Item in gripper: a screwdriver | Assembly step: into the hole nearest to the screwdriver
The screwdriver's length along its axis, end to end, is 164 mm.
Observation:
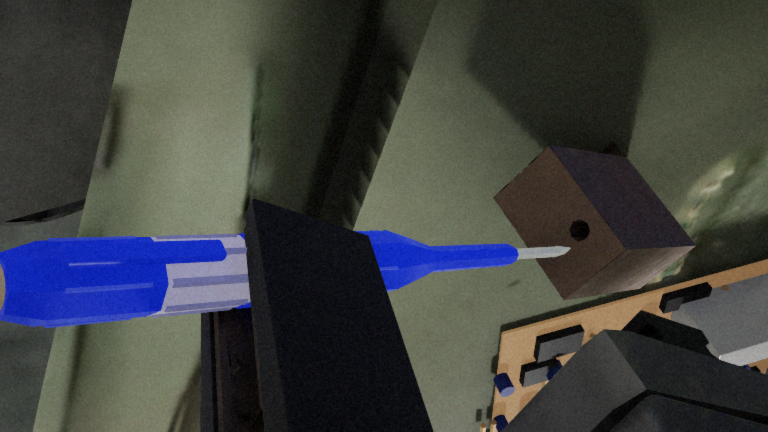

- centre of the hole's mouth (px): (579, 230)
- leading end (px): (568, 250)
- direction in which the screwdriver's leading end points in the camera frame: [0.71, -0.01, 0.70]
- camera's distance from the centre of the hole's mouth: 26.3 cm
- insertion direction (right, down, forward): [0.63, 0.01, 0.78]
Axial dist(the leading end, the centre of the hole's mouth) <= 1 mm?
no
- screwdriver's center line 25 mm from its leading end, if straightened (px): (525, 253)
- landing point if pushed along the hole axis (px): (591, 249)
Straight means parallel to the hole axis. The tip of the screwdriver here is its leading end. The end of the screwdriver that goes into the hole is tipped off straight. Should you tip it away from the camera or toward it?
away
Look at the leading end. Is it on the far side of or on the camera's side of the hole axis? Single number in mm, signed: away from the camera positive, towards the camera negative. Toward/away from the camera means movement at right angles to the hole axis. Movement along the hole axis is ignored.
-3.6
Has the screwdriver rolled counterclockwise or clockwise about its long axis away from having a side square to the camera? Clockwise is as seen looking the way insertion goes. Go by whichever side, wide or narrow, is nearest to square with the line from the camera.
counterclockwise
